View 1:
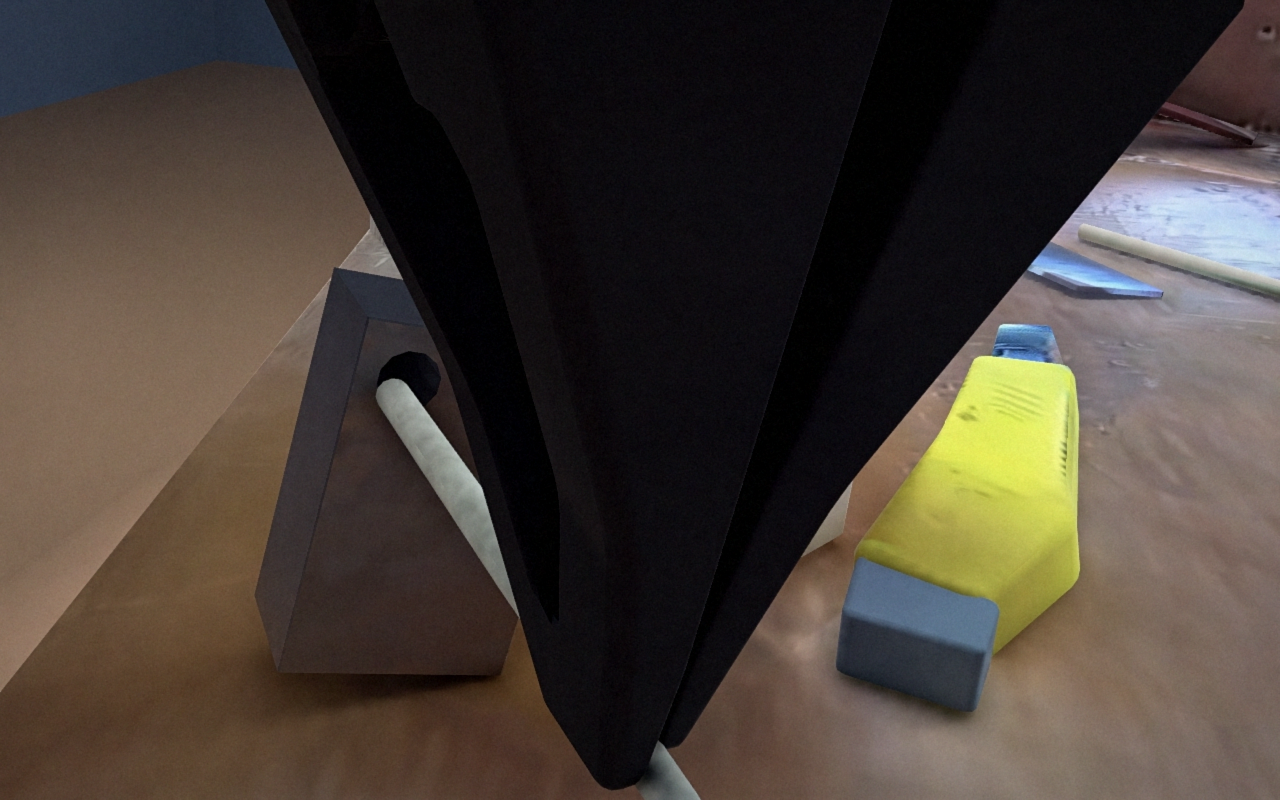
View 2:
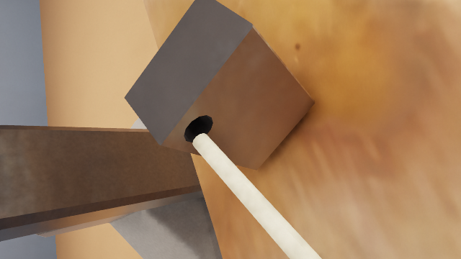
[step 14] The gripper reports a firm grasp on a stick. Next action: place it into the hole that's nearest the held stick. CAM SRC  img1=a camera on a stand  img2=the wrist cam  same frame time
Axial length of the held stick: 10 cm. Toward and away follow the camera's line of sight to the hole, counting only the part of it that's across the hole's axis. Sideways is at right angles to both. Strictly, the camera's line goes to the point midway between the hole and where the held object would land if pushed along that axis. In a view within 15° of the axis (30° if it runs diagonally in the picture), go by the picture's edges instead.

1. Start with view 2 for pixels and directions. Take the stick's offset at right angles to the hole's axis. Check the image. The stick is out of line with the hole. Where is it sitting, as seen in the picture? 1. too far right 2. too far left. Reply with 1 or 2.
2
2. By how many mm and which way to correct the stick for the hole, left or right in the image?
1.8 mm right
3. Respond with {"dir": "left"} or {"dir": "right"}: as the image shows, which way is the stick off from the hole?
{"dir": "left"}
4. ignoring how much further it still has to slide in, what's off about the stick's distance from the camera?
it's too far
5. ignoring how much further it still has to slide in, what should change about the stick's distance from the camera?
make it closer
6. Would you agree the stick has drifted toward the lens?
No
